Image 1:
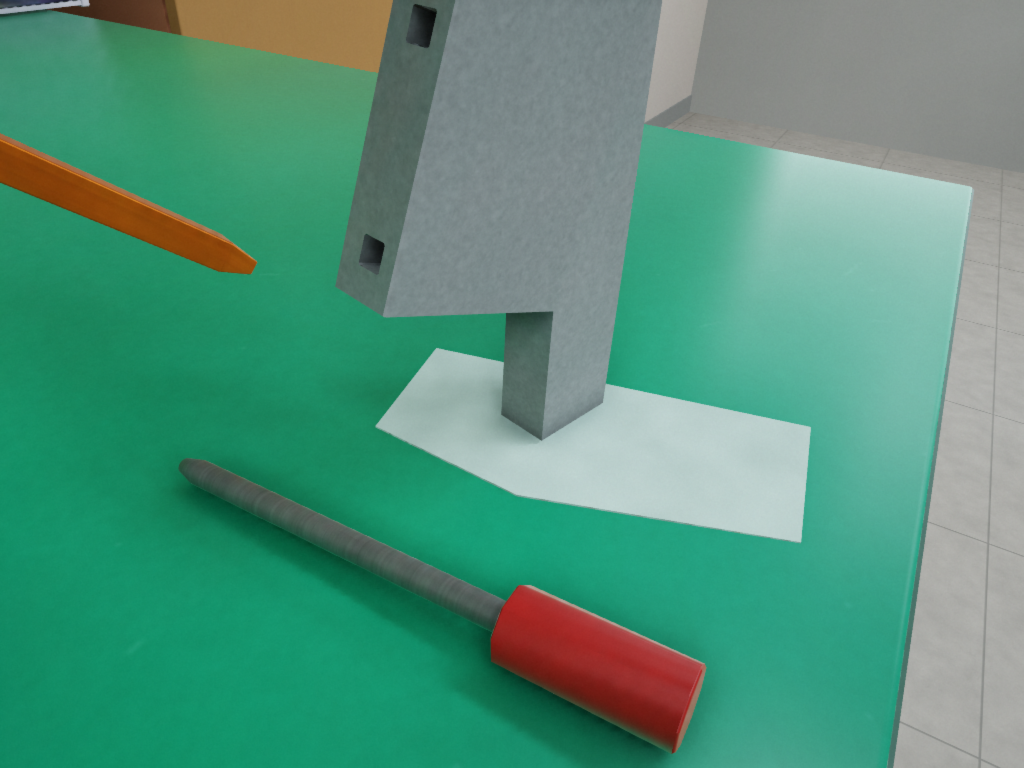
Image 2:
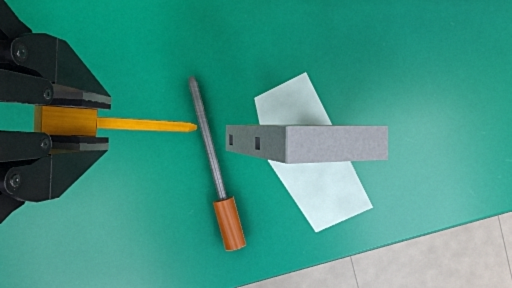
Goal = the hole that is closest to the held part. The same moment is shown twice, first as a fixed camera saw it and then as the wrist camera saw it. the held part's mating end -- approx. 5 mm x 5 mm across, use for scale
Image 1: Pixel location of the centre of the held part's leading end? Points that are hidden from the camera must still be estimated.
[251, 266]
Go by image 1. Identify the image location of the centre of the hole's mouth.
[371, 254]
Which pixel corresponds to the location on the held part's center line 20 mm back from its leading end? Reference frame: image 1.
[133, 215]
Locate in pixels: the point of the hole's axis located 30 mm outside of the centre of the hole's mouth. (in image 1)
[205, 246]
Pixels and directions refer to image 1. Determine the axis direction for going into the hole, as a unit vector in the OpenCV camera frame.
[0.65, -0.10, 0.76]
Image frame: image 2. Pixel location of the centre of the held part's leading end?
[195, 127]
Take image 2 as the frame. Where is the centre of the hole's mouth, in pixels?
[231, 139]
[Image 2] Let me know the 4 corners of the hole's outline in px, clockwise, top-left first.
[229, 134], [232, 134], [232, 145], [229, 144]
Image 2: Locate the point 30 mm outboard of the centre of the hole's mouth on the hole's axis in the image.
[175, 140]
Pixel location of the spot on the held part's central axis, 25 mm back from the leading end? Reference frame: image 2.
[152, 125]
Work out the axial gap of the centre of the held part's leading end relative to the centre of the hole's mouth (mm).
18.1 mm
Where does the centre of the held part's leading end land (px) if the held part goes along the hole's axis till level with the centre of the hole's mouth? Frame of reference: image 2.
[227, 127]
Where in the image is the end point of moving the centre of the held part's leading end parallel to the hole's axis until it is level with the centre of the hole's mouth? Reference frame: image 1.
[342, 268]
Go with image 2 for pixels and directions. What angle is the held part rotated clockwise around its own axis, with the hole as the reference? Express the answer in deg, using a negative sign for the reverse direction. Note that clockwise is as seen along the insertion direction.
1
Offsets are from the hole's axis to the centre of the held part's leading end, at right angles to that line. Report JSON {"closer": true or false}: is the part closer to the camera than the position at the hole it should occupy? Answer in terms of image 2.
{"closer": false}
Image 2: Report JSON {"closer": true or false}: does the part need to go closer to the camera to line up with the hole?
{"closer": true}
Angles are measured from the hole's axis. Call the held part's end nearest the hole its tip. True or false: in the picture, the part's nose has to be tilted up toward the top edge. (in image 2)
True
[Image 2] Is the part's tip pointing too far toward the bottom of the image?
Yes
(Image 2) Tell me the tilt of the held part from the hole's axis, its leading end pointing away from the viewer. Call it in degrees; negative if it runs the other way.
20
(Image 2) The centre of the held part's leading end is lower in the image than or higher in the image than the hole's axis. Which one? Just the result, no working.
Higher
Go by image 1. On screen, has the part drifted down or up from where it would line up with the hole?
Down
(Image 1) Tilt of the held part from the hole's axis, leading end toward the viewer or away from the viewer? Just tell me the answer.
Away
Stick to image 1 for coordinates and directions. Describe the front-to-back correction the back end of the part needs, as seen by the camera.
Leaning away from the camera
